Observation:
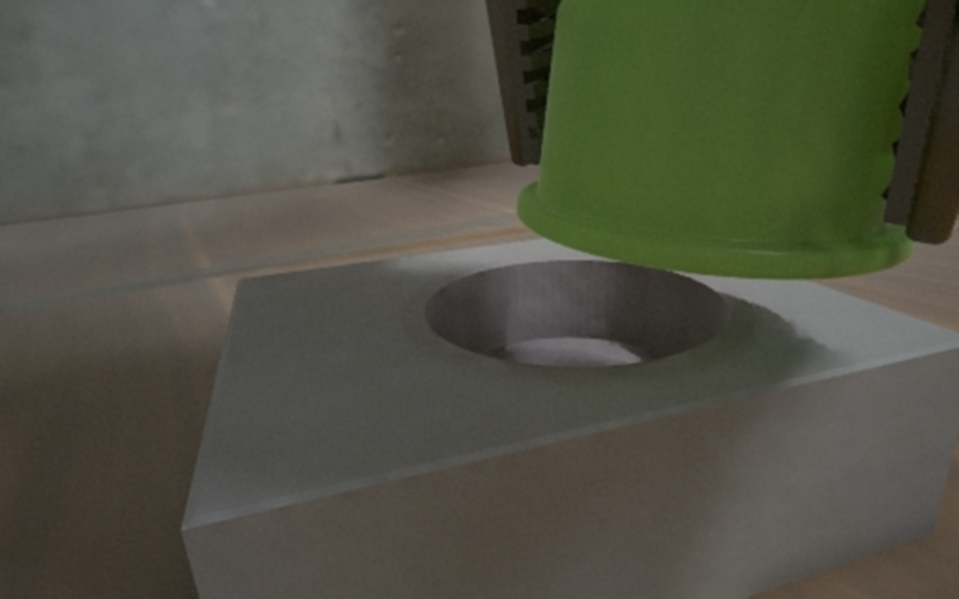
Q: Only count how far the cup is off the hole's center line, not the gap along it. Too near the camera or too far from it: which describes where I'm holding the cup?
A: Too near the camera.

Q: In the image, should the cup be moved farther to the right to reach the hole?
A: No

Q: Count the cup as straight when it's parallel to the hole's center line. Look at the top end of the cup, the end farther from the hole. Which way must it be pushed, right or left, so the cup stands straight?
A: Left

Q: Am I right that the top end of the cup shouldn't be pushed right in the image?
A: Yes
